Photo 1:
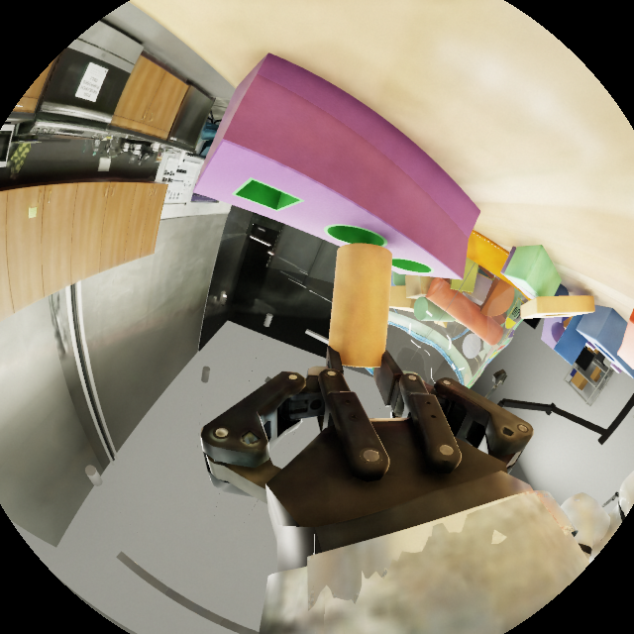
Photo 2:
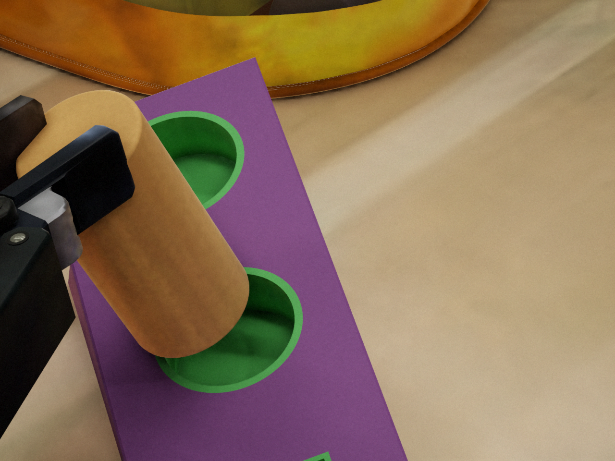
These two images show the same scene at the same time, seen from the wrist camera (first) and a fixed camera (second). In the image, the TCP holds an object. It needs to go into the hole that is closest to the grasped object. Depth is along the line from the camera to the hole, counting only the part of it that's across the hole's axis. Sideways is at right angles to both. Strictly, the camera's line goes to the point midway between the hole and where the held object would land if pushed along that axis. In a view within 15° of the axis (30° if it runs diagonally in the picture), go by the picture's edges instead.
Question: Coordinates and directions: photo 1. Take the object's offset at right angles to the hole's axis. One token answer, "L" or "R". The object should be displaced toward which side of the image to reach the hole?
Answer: L
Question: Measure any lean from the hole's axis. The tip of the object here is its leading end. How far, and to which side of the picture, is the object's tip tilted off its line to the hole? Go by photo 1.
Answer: 8° to the left
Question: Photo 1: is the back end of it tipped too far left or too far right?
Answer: right
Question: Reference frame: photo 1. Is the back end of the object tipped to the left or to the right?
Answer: right
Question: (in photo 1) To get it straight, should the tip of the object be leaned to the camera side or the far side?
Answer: Lean it 4° to the camera side.
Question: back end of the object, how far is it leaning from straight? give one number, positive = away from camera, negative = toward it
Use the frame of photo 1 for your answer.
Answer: -4°
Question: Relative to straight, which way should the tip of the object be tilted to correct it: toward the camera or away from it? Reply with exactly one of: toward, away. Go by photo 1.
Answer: toward
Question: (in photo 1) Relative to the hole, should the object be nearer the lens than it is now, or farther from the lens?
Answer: Farther
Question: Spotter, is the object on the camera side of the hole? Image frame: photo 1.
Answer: Yes
